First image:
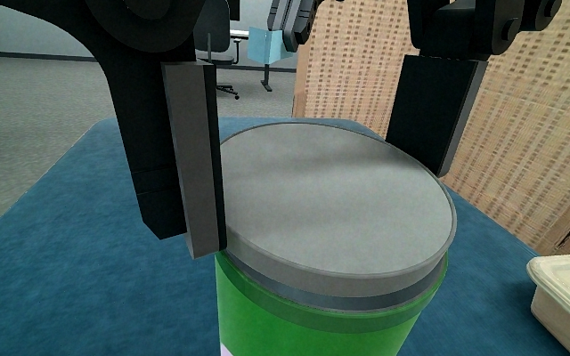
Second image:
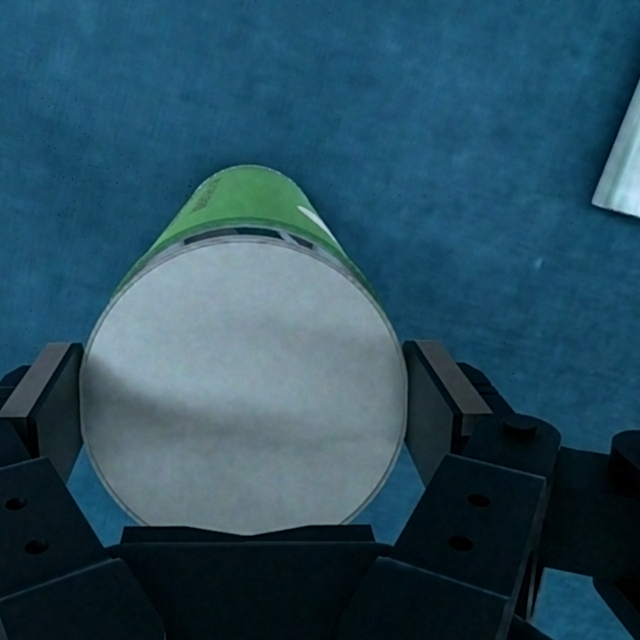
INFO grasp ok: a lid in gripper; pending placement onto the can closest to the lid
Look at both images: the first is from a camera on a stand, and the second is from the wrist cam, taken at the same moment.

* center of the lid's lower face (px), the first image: (322, 190)
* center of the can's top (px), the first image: (326, 210)
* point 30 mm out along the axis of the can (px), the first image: (346, 113)
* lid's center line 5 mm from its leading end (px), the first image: (325, 176)
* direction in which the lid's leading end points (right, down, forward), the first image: [-0.11, 0.81, 0.57]
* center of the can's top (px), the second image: (244, 369)
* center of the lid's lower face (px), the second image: (243, 393)
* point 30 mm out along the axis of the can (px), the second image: (242, 425)
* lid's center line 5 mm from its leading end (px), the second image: (243, 400)
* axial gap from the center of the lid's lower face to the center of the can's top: 0.51 cm
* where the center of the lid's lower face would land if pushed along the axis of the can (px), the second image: (243, 385)
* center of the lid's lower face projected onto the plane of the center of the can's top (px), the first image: (319, 203)
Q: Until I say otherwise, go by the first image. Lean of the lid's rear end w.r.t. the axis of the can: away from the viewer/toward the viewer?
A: toward
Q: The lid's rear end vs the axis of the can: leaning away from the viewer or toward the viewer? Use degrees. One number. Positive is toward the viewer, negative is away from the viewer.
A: 4.1
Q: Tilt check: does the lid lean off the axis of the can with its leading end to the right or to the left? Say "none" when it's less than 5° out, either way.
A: none
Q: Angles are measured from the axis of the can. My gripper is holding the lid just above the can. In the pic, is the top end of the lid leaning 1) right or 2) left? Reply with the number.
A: 1
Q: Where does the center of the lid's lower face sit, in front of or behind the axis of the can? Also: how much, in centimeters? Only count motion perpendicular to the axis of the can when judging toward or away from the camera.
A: behind, 0.28 cm
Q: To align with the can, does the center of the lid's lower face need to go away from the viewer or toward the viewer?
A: toward
